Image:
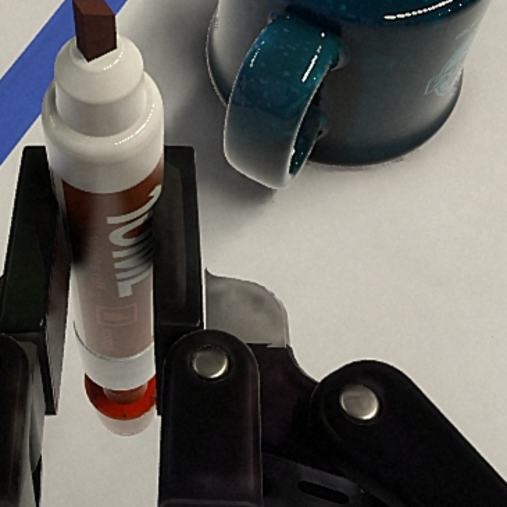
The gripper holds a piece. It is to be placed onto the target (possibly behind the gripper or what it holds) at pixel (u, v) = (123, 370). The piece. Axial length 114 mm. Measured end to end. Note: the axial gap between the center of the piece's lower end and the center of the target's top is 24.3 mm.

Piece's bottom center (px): (121, 348)
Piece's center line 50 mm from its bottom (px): (112, 237)
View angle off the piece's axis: 21 deg
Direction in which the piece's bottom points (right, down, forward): [0.02, 0.62, 0.78]
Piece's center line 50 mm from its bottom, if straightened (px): (113, 249)
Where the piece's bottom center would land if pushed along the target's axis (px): (124, 383)
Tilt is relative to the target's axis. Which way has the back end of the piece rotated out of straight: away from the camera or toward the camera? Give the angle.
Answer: Away from the camera, 3°
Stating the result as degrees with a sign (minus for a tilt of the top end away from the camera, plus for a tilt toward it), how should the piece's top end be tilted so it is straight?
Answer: +3°
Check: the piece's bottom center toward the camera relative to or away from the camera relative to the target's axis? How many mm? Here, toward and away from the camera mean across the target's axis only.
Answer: Toward, 2.9 mm
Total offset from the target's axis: 2.9 mm
